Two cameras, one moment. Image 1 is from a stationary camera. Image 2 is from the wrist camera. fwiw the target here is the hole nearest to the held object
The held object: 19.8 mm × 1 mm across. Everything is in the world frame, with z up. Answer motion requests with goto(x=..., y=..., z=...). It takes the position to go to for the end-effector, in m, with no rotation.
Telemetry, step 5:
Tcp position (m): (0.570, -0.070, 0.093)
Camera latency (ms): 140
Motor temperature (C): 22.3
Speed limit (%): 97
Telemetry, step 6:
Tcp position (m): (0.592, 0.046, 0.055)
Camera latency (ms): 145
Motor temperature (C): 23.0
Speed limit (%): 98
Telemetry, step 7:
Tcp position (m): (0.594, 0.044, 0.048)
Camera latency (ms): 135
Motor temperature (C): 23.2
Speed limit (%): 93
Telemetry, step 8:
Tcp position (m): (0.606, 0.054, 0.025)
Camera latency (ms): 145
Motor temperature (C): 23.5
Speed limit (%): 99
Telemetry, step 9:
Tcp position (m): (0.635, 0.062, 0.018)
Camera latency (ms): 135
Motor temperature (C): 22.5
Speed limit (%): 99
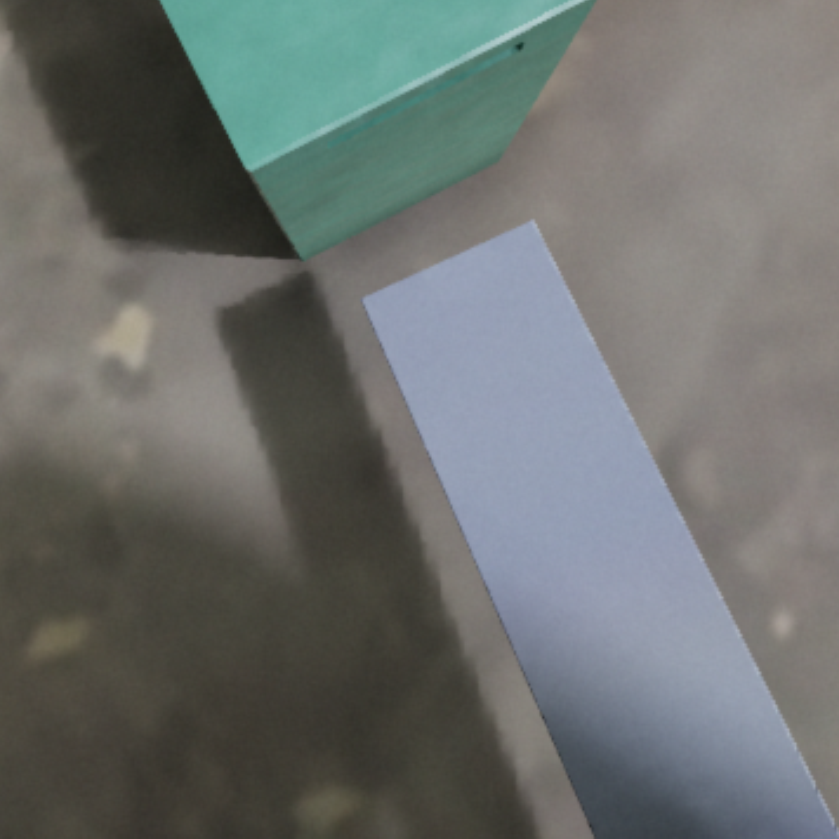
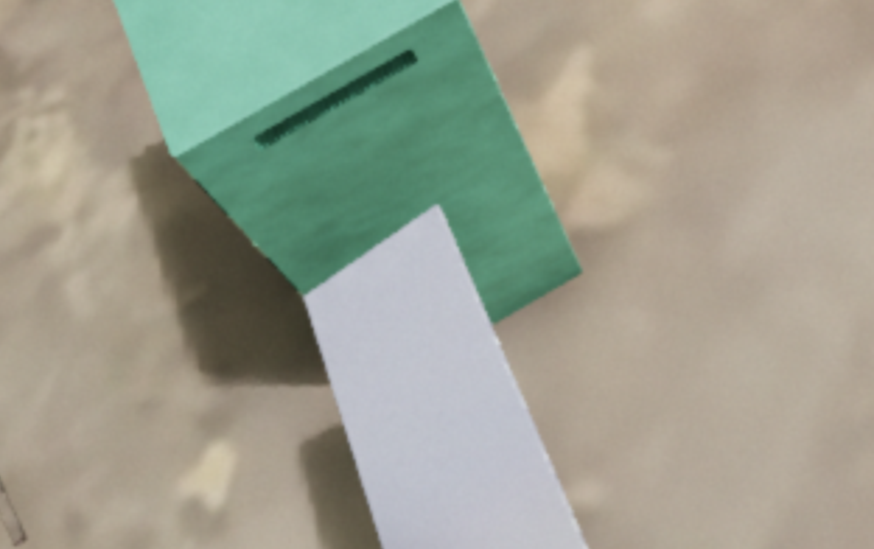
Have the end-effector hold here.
goto(x=0.635, y=0.062, z=0.018)

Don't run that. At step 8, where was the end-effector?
(0.606, 0.054, 0.025)
